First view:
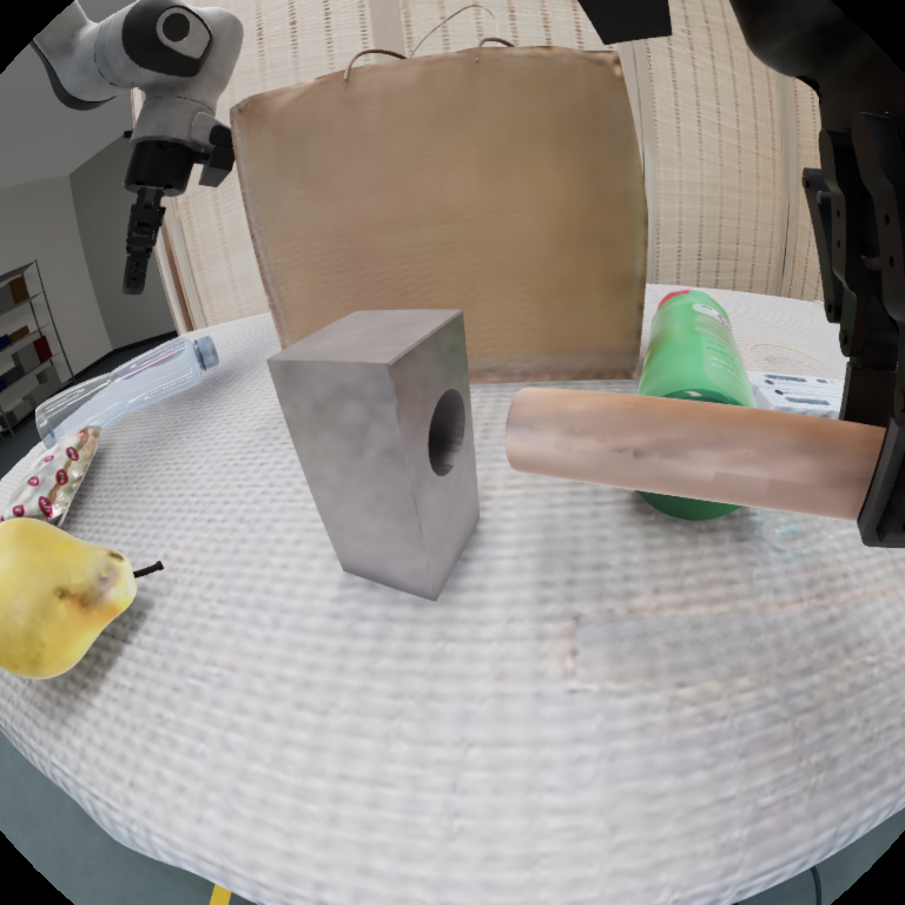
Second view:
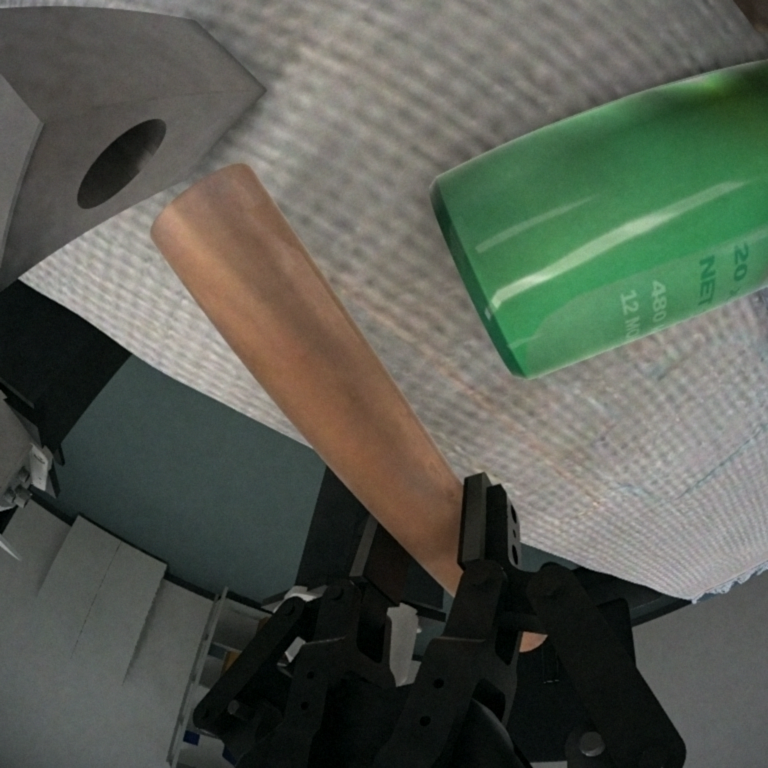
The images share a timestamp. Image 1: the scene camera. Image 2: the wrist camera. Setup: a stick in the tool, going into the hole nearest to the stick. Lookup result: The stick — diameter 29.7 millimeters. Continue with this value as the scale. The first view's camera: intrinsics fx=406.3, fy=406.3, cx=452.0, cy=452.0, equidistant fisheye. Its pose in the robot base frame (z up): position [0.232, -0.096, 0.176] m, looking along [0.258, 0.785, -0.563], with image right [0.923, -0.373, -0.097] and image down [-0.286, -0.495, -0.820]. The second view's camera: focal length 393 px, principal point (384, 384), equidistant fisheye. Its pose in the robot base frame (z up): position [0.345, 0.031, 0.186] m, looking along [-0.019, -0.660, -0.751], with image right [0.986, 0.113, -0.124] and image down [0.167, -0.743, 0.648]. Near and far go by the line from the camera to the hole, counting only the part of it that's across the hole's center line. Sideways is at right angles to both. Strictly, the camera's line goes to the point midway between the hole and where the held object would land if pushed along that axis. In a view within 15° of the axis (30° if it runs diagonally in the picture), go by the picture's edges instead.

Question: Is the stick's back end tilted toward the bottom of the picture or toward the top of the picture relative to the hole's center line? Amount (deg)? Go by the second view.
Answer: 9 degrees down
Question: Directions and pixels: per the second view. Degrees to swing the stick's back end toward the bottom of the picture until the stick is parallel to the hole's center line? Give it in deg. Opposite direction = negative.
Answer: -9
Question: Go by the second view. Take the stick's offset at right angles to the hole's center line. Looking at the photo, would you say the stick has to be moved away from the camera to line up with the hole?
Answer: Yes
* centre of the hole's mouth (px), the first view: (448, 432)
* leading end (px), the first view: (520, 429)
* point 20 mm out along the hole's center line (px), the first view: (504, 440)
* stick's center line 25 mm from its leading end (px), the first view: (591, 437)
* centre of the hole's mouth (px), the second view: (122, 164)
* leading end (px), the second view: (196, 197)
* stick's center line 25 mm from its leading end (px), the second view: (252, 277)
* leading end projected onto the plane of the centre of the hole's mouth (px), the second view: (139, 137)
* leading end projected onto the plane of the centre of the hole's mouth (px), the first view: (458, 421)
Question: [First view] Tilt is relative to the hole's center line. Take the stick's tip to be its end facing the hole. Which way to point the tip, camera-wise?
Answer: Toward the camera.
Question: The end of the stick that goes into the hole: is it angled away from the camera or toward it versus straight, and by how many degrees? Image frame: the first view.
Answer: Away from the camera, 9°
